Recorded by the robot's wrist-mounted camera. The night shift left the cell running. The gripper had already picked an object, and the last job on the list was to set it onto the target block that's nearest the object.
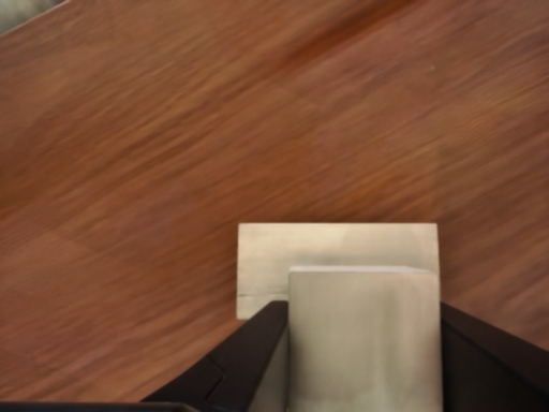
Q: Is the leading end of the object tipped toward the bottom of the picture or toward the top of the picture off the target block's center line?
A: up

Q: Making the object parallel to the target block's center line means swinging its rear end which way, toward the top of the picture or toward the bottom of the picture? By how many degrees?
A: 5° up

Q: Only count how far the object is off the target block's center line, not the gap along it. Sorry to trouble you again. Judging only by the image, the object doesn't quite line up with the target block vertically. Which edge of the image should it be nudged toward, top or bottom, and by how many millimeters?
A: Top, 14.1 mm

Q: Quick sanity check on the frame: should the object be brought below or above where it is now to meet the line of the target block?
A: Above

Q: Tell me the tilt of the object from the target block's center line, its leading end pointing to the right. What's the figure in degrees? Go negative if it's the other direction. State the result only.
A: -2

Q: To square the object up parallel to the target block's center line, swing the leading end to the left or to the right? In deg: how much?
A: 2° right

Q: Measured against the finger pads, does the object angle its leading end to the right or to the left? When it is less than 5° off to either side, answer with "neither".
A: neither
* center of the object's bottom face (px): x=348, y=324
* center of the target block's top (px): x=336, y=271
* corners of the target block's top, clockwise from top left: x=237, y=222, x=437, y=222, x=442, y=323, x=235, y=319
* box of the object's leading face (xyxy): [289, 265, 409, 385]
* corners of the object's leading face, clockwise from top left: x=289, y=265, x=406, y=265, x=409, y=385, x=289, y=383
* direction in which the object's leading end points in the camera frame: [0.05, 0.09, 0.99]
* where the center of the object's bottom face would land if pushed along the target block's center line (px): x=343, y=319
